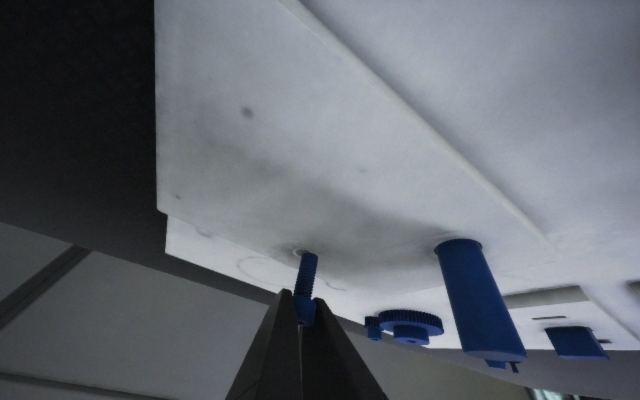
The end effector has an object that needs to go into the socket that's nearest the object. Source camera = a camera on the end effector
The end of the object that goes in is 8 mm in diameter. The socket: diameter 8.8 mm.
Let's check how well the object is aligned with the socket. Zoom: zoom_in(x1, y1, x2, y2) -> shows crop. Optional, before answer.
zoom_in(250, 220, 380, 350)
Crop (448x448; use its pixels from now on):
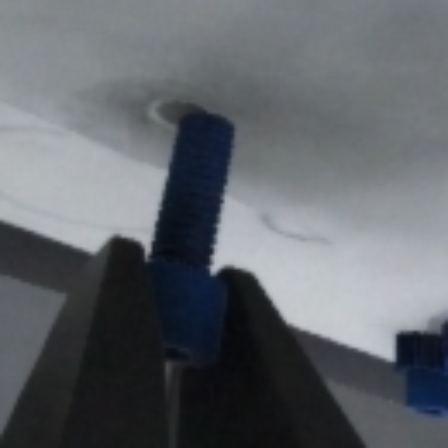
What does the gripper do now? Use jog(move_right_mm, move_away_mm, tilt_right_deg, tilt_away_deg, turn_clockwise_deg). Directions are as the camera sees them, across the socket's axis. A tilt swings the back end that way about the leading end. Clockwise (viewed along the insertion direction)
jog(-3.9, 13.0, 0, 0, 0)
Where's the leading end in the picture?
(207, 126)
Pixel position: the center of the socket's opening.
(183, 115)
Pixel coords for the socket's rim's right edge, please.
(210, 121)
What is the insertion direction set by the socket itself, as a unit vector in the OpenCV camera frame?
[0.16, -0.73, 0.67]
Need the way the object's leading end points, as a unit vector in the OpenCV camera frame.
[0.15, -0.73, 0.67]
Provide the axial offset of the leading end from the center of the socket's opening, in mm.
7.1
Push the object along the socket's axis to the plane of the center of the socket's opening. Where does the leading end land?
(216, 82)
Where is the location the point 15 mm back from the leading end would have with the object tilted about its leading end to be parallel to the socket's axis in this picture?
(185, 235)
